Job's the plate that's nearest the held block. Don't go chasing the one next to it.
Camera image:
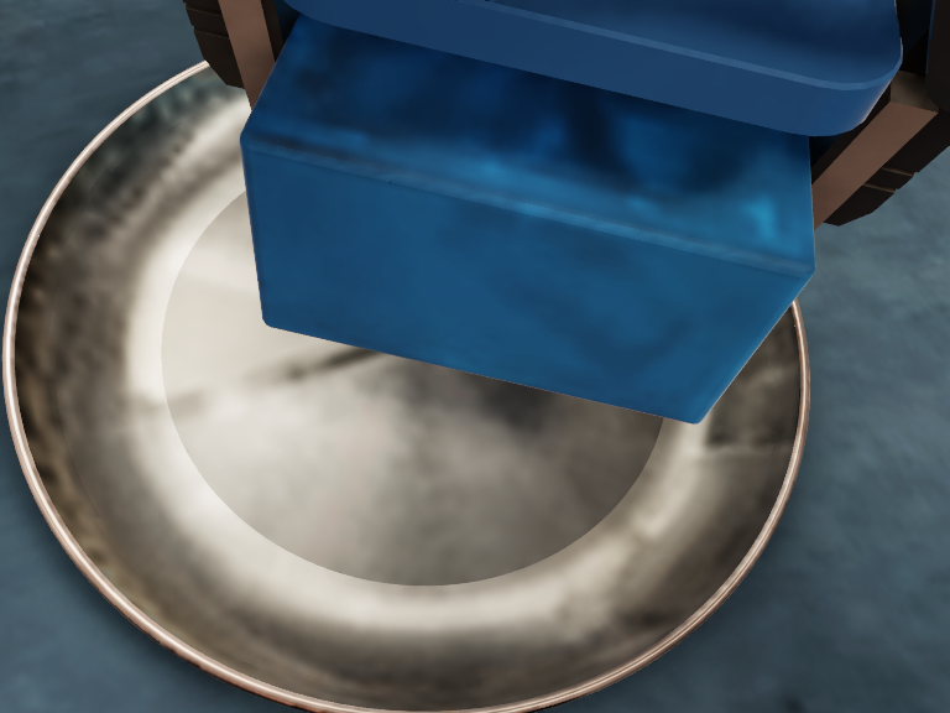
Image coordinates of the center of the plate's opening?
(430, 296)
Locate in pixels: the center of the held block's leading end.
(515, 214)
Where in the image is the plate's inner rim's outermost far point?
(492, 35)
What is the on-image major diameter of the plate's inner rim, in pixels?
788 px
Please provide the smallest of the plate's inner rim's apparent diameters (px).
678 px
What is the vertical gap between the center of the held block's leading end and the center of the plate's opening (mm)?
18.8 mm
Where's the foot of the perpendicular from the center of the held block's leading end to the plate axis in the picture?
(439, 231)
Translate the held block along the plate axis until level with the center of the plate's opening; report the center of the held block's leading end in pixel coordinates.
(498, 279)
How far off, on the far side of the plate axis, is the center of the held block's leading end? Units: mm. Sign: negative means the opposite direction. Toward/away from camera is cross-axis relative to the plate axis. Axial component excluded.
6.4
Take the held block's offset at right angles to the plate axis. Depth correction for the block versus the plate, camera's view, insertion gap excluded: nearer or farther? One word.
nearer
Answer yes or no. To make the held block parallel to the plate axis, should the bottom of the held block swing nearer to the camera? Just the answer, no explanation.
no
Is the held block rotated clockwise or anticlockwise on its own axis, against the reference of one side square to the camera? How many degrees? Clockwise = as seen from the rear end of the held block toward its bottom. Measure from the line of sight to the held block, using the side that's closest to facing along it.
anticlockwise, 2°
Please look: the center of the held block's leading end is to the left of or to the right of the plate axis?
right
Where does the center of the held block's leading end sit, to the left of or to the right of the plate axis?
right
